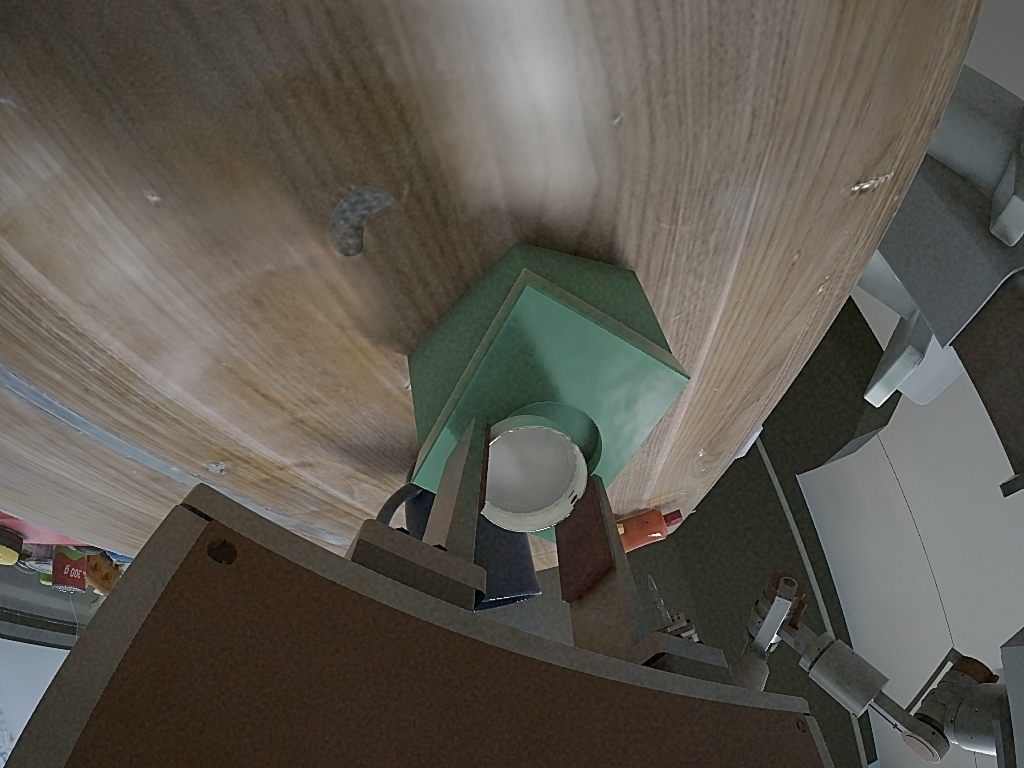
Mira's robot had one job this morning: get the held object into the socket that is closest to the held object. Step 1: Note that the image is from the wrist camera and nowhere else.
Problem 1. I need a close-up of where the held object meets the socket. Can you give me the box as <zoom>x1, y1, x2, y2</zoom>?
<zoom>370, 280, 650, 560</zoom>
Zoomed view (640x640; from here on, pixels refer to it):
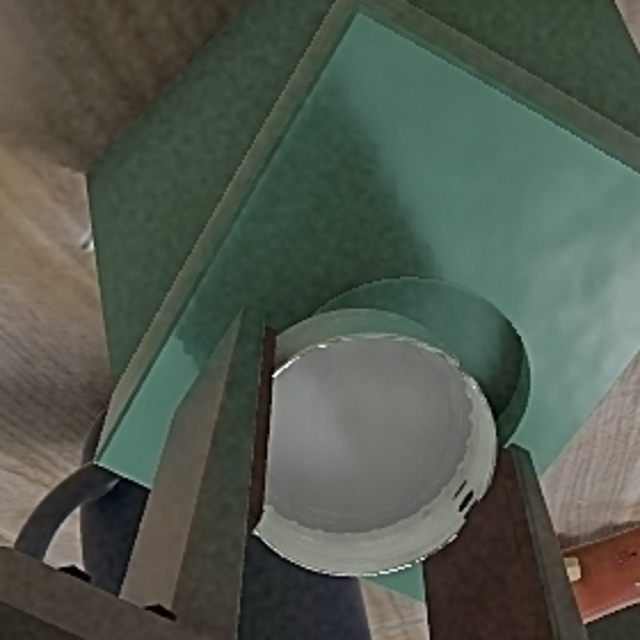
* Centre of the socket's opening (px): (405, 391)
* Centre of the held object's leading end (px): (352, 423)
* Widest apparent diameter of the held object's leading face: 245 px
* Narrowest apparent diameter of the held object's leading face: 221 px
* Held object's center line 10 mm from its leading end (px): (362, 450)
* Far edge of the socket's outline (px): (412, 491)
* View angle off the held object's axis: 25 deg
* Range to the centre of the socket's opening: 18.2 cm
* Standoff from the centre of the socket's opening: 8.6 mm
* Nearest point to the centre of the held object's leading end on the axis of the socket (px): (408, 420)
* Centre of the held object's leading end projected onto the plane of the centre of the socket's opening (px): (351, 393)
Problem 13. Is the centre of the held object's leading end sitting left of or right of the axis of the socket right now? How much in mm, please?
Left, 8.6 mm
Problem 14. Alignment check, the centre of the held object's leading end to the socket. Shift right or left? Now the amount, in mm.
Right, 8.6 mm
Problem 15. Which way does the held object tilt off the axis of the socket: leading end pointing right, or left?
Left
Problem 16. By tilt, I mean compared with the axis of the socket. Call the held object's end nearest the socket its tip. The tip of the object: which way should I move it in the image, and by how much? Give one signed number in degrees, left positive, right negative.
-7°
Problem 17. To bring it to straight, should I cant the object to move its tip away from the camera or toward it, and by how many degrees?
Tip toward the camera, 10°
